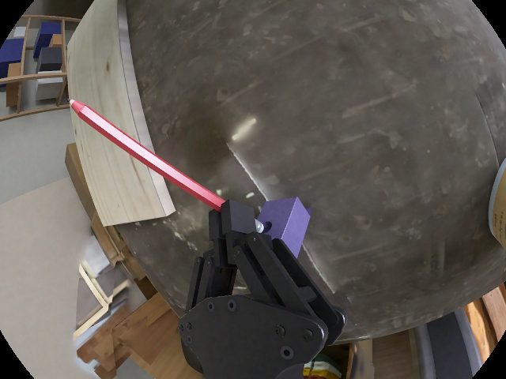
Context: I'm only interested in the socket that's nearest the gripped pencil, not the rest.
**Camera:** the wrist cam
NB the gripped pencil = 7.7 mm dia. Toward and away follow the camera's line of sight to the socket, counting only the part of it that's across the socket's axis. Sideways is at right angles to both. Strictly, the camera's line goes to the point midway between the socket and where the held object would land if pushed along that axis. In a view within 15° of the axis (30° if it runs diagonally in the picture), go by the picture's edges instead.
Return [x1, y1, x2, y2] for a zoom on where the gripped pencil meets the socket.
[200, 170, 300, 270]
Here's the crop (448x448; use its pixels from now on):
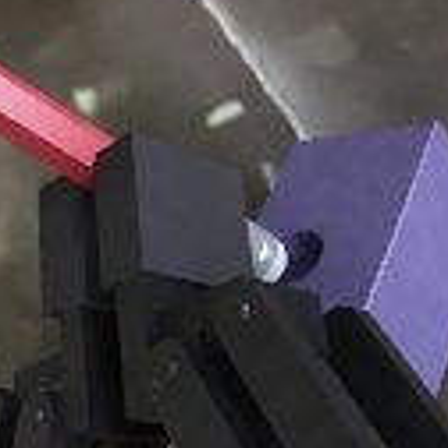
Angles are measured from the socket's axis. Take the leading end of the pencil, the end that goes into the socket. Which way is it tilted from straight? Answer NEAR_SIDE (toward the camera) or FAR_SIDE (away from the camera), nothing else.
FAR_SIDE
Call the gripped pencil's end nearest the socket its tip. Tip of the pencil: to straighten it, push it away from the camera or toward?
Toward
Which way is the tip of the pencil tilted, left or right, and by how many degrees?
Right, 12.7 degrees
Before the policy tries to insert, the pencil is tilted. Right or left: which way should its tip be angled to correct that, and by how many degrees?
Left, 12.7 degrees
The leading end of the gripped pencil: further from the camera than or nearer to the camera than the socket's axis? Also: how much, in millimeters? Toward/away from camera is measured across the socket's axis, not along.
Nearer, 8 mm
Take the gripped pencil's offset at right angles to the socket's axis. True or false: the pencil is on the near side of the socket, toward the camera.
True
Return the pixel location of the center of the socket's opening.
(294, 257)
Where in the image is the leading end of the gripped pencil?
(272, 266)
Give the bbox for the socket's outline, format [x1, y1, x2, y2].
[265, 230, 323, 285]
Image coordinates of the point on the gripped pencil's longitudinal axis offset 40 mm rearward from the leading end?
(38, 125)
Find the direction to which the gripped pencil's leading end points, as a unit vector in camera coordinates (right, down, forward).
[0.70, 0.51, 0.50]
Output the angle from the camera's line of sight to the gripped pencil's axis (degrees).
51.7 degrees
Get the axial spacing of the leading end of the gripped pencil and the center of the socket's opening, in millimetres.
7 mm
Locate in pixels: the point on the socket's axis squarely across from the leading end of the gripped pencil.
(267, 228)
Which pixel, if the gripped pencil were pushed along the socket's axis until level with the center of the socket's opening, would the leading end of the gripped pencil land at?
(300, 296)
